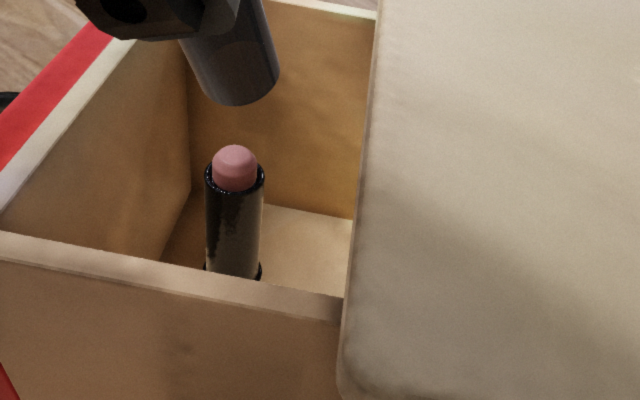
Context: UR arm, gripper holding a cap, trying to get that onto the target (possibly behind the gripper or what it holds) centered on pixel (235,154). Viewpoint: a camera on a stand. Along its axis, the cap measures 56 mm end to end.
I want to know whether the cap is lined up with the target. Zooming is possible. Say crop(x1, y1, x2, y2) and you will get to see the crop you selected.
crop(130, 0, 370, 240)
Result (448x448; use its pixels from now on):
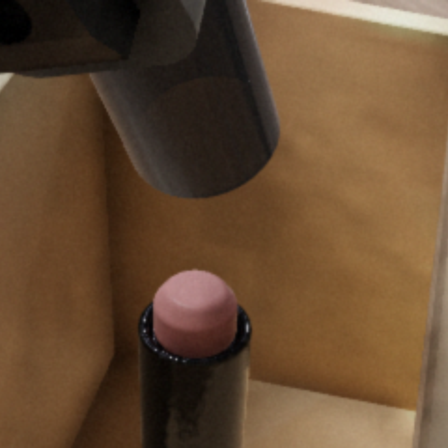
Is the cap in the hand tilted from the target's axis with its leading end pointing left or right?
right
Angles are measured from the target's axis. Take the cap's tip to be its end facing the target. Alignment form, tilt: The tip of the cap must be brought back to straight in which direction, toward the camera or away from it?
The tip must be brought back 20° toward the camera.
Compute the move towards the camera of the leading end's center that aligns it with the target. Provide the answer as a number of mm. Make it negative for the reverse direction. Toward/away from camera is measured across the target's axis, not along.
+1
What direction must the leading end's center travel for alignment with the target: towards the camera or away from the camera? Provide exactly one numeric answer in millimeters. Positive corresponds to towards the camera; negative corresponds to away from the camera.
+1
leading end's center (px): (204, 135)
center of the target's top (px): (196, 287)
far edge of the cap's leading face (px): (200, 76)
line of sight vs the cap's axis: 40°
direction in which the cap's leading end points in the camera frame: [0.12, 0.42, 0.90]
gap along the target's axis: 24 mm
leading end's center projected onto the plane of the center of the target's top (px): (198, 285)
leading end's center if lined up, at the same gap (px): (202, 137)
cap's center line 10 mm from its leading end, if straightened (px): (207, 60)
